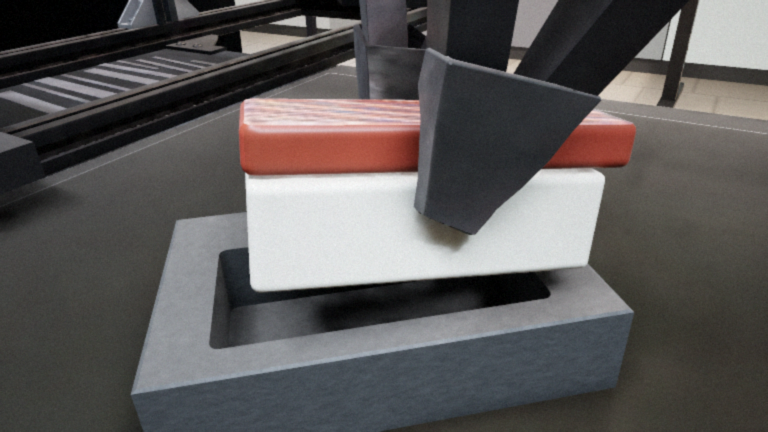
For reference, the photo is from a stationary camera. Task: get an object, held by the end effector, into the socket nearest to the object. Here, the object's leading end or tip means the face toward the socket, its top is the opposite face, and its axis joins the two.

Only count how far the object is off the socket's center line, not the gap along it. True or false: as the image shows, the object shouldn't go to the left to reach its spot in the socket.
False

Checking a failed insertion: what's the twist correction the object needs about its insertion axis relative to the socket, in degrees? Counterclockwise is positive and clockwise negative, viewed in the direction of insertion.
-2°

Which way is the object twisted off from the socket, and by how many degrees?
Counterclockwise, 2°

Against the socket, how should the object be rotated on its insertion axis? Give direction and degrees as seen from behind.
Clockwise 2°

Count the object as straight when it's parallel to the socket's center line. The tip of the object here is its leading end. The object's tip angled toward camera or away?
toward

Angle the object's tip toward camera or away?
away

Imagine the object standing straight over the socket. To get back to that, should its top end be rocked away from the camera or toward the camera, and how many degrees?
Toward the camera, 7 degrees.

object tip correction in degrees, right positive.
4

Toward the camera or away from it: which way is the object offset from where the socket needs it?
Toward

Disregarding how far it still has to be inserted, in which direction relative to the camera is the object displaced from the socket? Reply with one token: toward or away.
toward
